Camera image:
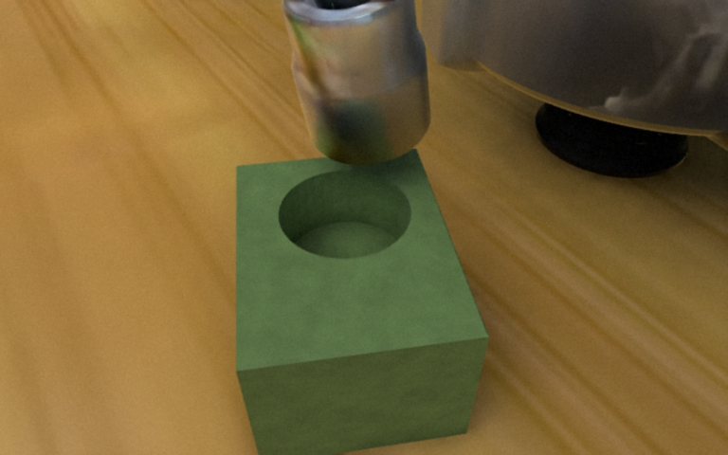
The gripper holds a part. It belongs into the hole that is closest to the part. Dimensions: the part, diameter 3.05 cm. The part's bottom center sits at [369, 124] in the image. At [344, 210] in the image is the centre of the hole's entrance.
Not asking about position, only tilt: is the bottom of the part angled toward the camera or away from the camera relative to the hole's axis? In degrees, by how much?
away, 6 degrees
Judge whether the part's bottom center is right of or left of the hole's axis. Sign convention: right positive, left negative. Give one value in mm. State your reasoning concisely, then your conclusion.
Bottom at [369, 124], hole at [344, 210]
Gap along the axis ≈ 12.1 mm
Pushed straight in, it lands at [369, 163]
Its miss has a component of 25.3 px right
Scale that way ≈ 3.96 px/mm
Offset = 25.3 / 3.96 = 6.4 mm
Answer: +6.4
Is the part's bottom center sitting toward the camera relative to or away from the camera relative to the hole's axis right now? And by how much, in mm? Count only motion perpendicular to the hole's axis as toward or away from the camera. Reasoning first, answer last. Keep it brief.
Bottom at [369, 124], hole at [344, 210]
Gap along the axis ≈ 12.1 mm
Pushed straight in, it lands at [369, 163]
Its miss has a component of 47.0 px away from the camera
Scale that way ≈ 2.49 px/mm
Offset = 47.0 / 2.49 = 18.9 mm
Answer: away, 18.9 mm
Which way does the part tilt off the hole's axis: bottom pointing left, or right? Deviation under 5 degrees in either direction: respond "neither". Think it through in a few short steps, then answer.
Bottom at [369, 124]
30 mm back along its center line: [350, 13]
If it were straight, that would be at [370, 5]
The difference has a component of 20.5 px left
At about 4.67 px/mm, that's 20.5 / 4.67 = 4.4 mm
Its tail end leans asin(4.4 / 30) = 8° that way, so its bottom points right
Answer: right
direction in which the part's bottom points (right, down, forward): [0.15, 0.65, 0.74]
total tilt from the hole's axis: 10 degrees
